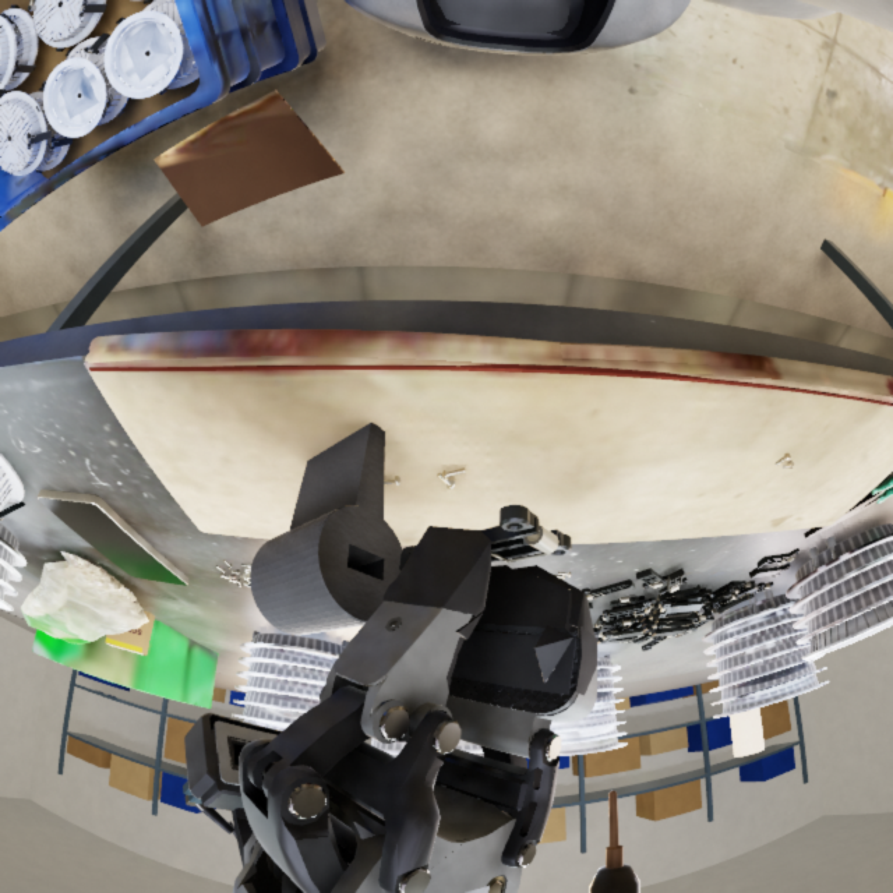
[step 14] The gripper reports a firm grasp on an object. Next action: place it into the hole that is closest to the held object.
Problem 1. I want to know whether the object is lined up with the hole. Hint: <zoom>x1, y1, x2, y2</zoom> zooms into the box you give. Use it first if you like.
<zoom>270, 420, 570, 720</zoom>
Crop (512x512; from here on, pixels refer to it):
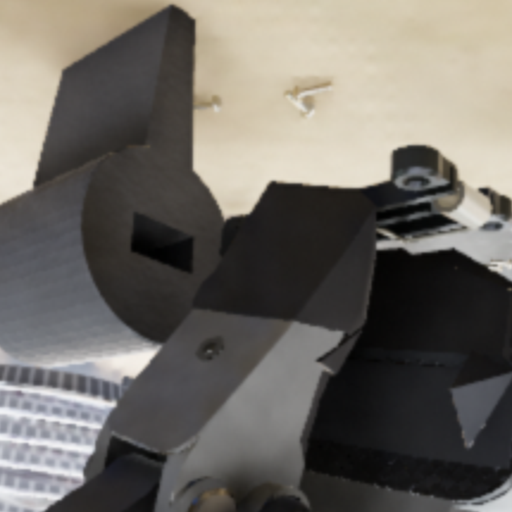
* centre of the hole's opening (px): [163, 243]
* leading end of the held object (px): [247, 247]
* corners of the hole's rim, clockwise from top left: [134, 211], [194, 236], [191, 274], [130, 250]
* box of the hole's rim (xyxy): [130, 211, 194, 274]
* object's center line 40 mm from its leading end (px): [432, 211]
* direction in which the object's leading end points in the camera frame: [-0.77, 0.30, 0.57]
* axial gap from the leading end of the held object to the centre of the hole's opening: 19 mm
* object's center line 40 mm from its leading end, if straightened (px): [432, 188]
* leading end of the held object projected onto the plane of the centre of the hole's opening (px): [179, 267]
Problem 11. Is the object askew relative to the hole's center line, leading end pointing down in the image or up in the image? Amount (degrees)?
up, 5 deg
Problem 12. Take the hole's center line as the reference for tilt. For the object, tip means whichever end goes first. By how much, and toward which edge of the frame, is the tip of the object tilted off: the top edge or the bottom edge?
5° toward the top edge
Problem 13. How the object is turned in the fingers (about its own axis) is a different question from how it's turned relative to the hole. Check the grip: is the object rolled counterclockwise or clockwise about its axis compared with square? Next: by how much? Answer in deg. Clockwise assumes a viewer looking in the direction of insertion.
counterclockwise, 7 deg
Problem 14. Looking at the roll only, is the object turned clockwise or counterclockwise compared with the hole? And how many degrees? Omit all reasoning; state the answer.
counterclockwise, 1 deg
